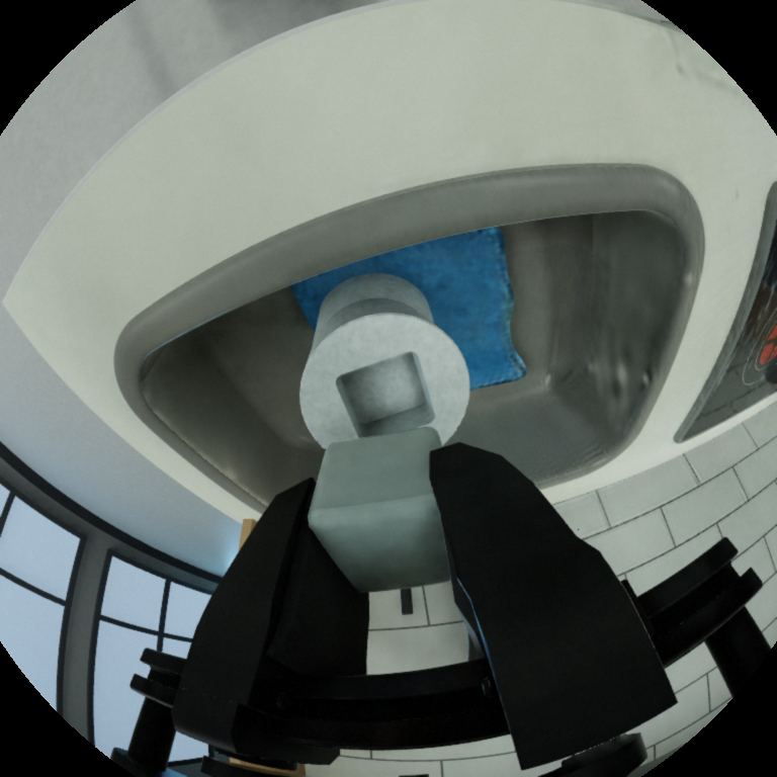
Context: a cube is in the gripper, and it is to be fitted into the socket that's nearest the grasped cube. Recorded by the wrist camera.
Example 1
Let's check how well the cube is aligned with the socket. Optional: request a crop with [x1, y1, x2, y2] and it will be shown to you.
[210, 300, 560, 650]
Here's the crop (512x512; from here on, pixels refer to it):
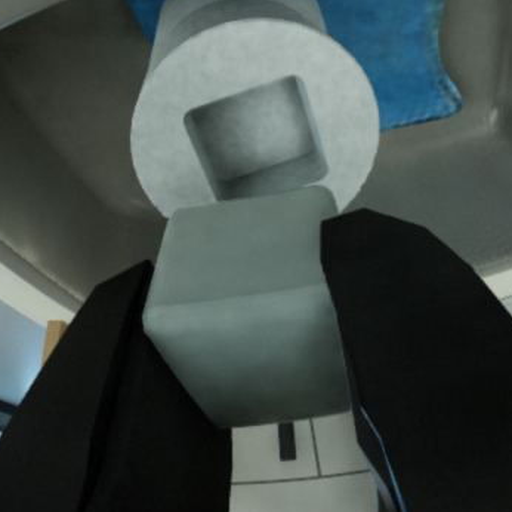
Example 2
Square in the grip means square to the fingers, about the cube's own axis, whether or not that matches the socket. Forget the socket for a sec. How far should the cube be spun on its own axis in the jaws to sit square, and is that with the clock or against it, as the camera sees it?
8 degrees against the clock
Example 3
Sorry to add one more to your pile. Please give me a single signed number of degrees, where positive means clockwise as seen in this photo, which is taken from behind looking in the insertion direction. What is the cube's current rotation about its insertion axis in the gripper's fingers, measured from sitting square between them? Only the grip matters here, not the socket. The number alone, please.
8
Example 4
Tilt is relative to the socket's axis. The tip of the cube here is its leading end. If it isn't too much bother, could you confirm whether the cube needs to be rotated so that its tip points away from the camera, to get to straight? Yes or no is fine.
No
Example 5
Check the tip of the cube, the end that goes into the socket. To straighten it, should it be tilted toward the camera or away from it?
Toward the camera
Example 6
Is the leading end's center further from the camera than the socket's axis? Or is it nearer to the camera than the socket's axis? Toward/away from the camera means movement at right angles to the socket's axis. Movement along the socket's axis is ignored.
further
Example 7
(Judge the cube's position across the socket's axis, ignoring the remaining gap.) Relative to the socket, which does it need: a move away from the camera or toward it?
toward
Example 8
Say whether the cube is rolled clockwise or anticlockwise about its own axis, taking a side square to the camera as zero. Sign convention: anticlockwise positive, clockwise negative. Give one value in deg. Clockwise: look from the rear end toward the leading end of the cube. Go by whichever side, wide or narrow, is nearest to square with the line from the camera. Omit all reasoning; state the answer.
10
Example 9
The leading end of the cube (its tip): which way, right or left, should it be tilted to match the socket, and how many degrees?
Left, 6°
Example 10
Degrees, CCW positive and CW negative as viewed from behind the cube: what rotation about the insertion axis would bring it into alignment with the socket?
6°
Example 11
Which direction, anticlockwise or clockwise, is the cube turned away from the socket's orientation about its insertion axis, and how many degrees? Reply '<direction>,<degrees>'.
clockwise,6
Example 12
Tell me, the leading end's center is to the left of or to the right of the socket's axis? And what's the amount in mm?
4.2 mm left
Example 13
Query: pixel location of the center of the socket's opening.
(259, 146)
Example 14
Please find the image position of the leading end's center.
(263, 256)
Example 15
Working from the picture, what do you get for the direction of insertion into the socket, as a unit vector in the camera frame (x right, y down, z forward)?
[-0.13, -0.40, 0.91]
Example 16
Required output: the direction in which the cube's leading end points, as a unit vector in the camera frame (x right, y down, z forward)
[-0.01, -0.39, 0.92]
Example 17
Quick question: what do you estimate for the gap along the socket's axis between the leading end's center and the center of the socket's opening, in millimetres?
35.3
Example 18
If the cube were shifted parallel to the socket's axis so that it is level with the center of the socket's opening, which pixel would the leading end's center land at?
(242, 156)
